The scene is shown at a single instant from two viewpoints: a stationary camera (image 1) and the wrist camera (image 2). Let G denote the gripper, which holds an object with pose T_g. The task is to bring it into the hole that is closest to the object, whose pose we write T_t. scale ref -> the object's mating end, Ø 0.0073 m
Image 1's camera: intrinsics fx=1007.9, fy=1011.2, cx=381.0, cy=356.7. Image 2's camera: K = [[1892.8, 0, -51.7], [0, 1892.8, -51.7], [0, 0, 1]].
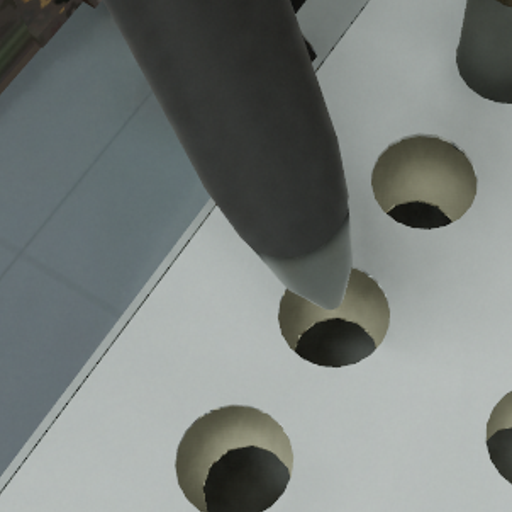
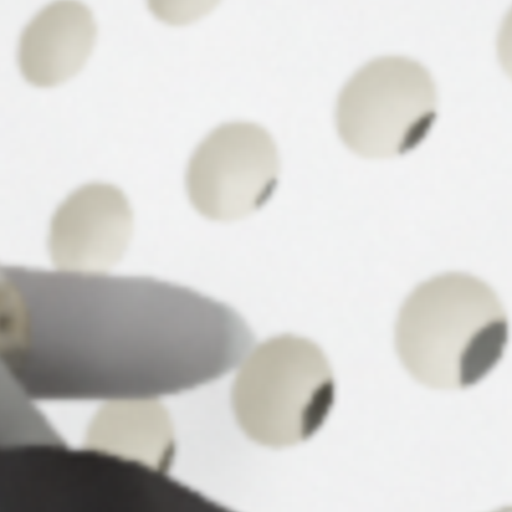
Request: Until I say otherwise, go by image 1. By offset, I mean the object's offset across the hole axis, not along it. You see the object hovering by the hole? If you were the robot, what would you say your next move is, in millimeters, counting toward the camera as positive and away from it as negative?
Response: -2.9 mm

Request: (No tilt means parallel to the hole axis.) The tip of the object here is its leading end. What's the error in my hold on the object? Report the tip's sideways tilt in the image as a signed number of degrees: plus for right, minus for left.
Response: 11°

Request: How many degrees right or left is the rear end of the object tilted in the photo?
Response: 11° left.

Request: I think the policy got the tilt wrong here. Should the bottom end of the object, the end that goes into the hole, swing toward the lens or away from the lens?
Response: away

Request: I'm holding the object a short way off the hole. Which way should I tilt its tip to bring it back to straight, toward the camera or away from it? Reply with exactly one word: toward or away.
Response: away
